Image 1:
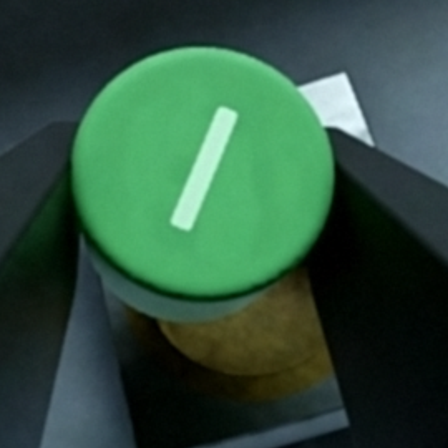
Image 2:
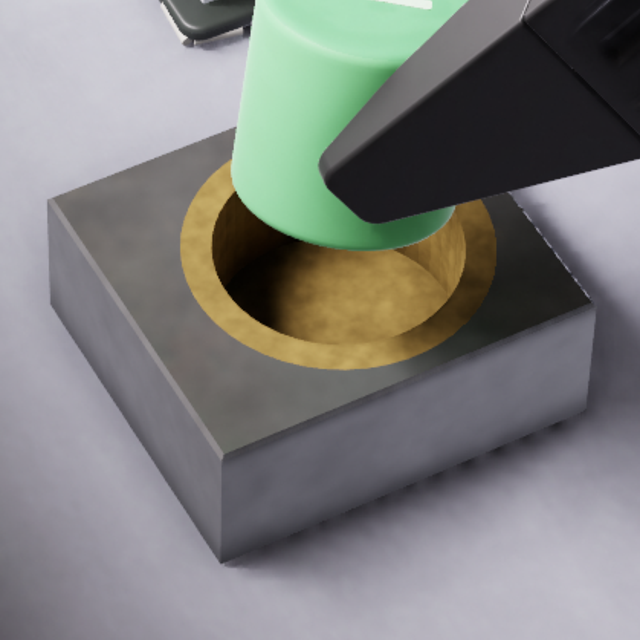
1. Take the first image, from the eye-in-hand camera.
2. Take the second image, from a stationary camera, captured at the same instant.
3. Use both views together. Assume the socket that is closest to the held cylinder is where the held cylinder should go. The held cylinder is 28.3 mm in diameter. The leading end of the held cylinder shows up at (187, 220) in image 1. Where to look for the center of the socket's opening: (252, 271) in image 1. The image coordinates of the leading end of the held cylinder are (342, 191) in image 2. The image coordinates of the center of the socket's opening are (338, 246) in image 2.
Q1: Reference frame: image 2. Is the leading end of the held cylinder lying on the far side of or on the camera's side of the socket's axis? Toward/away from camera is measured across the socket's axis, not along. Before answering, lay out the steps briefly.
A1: Image 2: lower end at (342, 191), socket at (338, 246)
Image 1: lower end at (187, 220), socket at (252, 271)
Let g be the gap along the axis, d the offset away from image 2's camera, and s the offset to the right in image 2
s ≈ 0.2 mm
In image 2 it looks 6.9 mm out along the axis: 0.65 g + 0.76 d = 6.9
In image 1 it looks 9.4 mm out along the axis: 0.32 g - 0.5 d - 0.8 s = 9.4
Solving: g = 18.9 mm, d = -7.1 mm
So: Camera's side
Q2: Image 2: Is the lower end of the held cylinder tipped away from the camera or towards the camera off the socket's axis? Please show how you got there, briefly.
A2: Lower end at (342, 191)
20 mm back along its center line: (365, 54)
If it were straight, that would be at (347, 81)
The difference has a component of 31.7 px away from the camera
At about 6.01 px/mm, that's 31.7 / 6.01 = 5.3 mm
Its upper end leans asin(5.3 / 20) = 15° that way, so its lower end points towards the camera
So: Towards
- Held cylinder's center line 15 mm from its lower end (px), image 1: (195, 195)
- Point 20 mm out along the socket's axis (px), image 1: (237, 226)
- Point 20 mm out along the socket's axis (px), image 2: (342, 142)
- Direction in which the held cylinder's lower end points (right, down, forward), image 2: [-0.12, 0.83, 0.54]
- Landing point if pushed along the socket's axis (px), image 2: (338, 289)
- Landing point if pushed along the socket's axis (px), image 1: (207, 263)
